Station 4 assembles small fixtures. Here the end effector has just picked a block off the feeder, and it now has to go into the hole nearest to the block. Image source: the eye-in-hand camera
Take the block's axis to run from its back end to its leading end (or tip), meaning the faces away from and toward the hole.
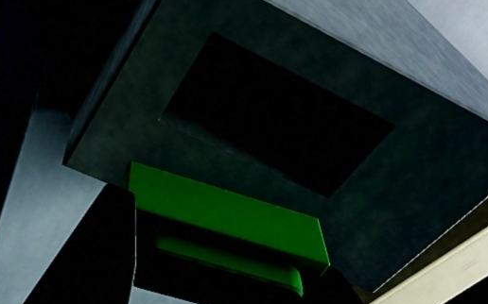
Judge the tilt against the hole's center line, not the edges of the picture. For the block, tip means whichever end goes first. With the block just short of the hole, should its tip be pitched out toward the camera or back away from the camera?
Back away from the camera

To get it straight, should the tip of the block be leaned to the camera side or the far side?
Lean it 1.6° to the far side.

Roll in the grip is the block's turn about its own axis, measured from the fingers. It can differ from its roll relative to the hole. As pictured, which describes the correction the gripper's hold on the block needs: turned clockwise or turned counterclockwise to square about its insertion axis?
It needs to be turned clockwise.

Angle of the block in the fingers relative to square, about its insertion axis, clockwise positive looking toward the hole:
-5.7°

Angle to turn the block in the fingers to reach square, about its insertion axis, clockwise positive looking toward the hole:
+5.7°

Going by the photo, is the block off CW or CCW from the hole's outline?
It's off 7.6° CCW.

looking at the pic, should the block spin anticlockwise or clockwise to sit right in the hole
clockwise

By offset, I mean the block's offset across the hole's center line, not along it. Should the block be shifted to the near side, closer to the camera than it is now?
Yes

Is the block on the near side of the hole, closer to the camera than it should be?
No

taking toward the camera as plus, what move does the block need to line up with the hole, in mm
+5.8 mm

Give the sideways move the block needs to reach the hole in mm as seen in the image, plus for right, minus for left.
+11.4 mm
